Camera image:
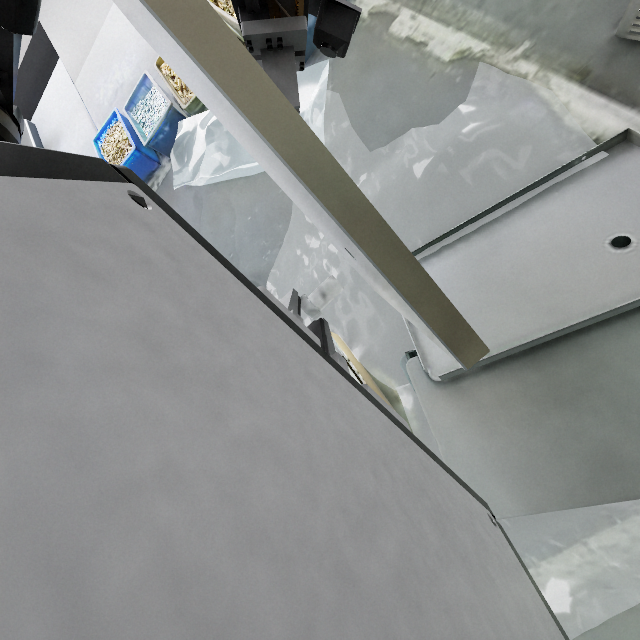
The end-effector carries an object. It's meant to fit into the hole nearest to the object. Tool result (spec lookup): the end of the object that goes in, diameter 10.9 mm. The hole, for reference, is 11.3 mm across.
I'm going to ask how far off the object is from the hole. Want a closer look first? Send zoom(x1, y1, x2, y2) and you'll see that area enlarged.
zoom(280, 210, 390, 320)
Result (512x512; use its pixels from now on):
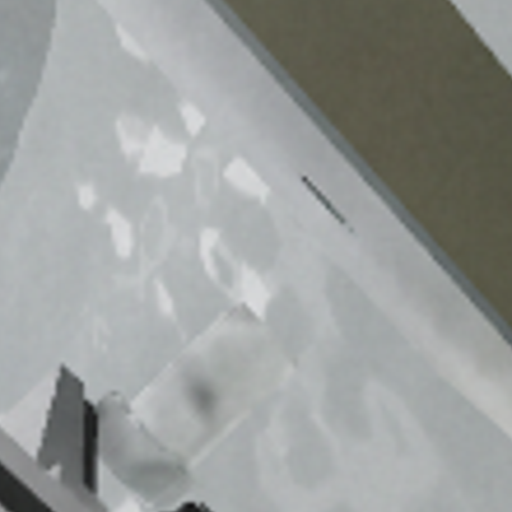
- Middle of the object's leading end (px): (271, 331)
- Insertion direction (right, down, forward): [0.72, -0.68, -0.16]
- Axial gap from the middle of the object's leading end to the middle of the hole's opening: 15 mm
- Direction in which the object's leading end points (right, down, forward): [0.72, -0.68, -0.12]
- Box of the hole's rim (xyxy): [299, 173, 365, 244]
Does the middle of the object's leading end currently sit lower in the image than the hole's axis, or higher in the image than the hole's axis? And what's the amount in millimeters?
Lower, 5 mm
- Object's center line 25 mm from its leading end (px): (122, 472)
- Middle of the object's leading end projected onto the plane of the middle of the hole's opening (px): (362, 243)
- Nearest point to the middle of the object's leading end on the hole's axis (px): (239, 298)
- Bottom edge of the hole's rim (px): (365, 244)
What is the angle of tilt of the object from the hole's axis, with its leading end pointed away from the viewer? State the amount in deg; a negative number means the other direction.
+2
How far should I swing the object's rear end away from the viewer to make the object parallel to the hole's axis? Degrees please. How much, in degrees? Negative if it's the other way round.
+2
